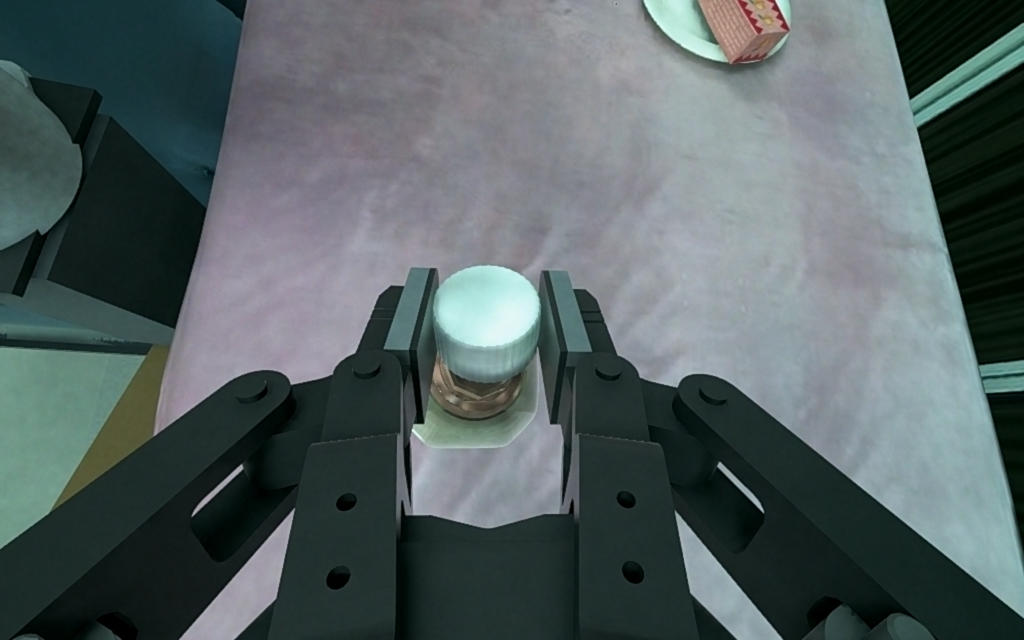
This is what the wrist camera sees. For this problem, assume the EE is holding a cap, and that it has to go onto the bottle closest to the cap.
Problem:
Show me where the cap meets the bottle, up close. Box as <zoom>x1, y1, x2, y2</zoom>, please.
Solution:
<zoom>390, 250, 560, 420</zoom>
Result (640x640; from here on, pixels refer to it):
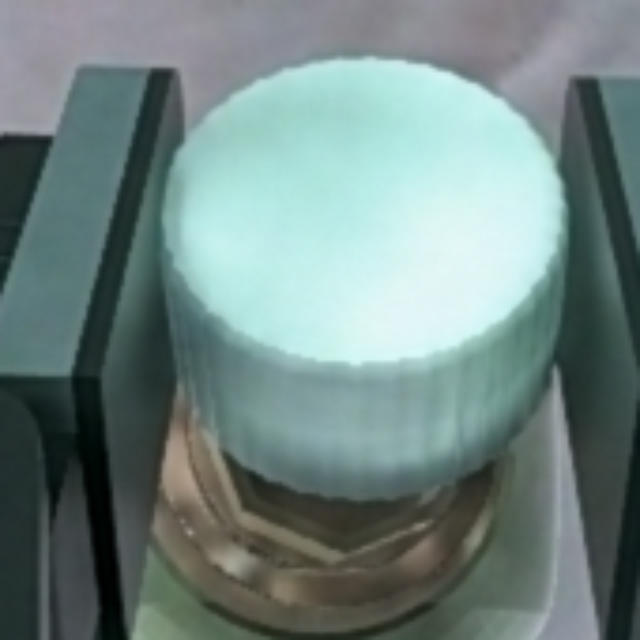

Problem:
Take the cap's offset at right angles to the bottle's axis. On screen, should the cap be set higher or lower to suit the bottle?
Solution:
lower

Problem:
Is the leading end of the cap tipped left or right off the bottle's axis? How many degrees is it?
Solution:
right, 7°

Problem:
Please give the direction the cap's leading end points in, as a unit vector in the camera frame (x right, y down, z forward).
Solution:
[-0.03, 0.62, 0.79]

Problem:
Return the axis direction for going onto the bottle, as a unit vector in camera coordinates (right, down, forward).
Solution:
[-0.17, 0.24, 0.96]

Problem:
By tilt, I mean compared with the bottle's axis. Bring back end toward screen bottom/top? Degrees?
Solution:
Toward screen bottom, 24°

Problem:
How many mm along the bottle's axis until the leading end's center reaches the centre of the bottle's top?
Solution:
Unclear when looking along the axis: roughly 4 to 19 mm. A look from the side would settle it.

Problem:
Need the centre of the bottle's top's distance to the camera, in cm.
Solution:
13.9 cm

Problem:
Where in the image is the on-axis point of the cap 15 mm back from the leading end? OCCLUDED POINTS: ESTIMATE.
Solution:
(363, 207)

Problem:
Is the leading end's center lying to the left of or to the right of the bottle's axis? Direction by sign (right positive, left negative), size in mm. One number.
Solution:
0

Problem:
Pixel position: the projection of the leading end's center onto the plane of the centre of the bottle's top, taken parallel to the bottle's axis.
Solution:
(347, 369)

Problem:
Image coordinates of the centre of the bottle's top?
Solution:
(346, 409)

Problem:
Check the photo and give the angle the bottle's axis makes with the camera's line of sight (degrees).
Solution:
11°
